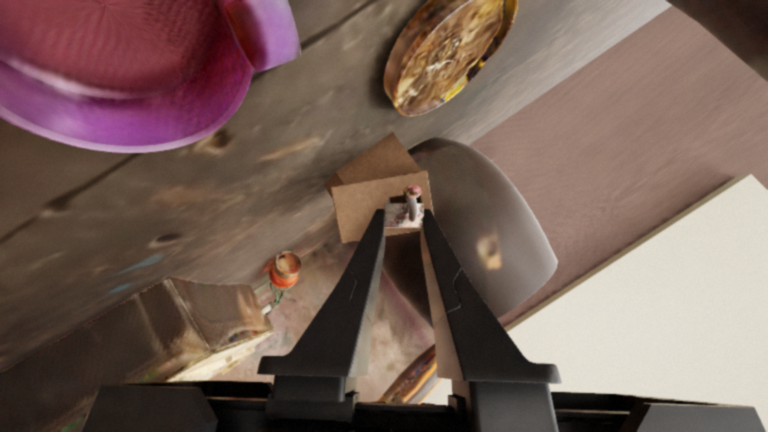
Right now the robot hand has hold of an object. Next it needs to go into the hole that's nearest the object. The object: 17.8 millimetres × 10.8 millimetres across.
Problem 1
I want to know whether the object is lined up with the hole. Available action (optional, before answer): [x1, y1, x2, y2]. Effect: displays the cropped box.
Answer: [330, 180, 450, 300]
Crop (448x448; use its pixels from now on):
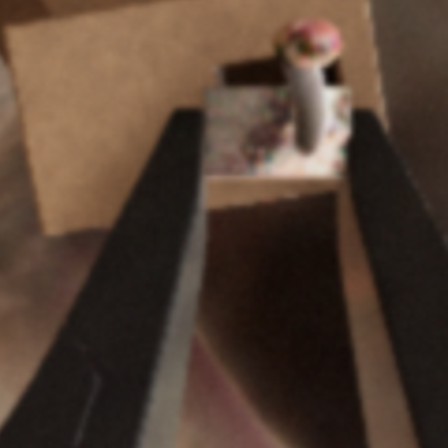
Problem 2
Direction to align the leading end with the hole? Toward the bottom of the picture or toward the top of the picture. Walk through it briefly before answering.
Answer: Leading end at (273, 137), hole at (281, 94)
Gap along the axis ≈ 24.6 mm
Pushed straight in, it lands at (272, 114)
Its miss has a component of 19.3 px toward the bottom of the picture
Scale that way ≈ 6.52 px/mm
Offset = 19.3 / 6.52 = 3.0 mm
Answer: Up
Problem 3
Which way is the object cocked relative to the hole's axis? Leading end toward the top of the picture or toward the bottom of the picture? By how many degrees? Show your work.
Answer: Leading end at (273, 137)
50 mm back along its center line: (306, 92)
If it were straight, that would be at (274, 223)
The difference has a component of 128.2 px toward the top of the picture
At about 11.67 px/mm, that's 128.2 / 11.67 = 11.0 mm
Its tail end leans asin(11.0 / 50) = 13° that way, so its leading end points toward the bottom of the picture
Answer: Down, 13°
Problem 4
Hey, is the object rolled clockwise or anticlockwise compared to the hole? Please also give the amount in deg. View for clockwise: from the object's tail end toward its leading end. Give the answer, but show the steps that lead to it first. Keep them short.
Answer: Across its leading end, its midline runs from (204, 136) to (341, 138)
Matched to the hole, that would run from (205, 148) to (340, 126)
So it's rolled about 10° clockwise
Answer: Clockwise, 10°
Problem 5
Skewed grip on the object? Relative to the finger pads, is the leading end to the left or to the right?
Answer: Left
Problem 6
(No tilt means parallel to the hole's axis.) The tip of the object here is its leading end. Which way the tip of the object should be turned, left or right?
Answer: It should be turned to the right.
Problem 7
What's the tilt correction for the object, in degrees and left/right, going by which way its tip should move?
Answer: 3° right
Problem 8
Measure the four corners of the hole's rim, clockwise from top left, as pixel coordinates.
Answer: (213, 66), (337, 45), (349, 123), (227, 143)
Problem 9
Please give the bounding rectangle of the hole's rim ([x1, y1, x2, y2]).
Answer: [213, 45, 349, 143]
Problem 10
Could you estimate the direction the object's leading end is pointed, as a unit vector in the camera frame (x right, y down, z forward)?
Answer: [0.01, 0.08, 1.00]
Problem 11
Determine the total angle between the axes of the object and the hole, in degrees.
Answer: 13°
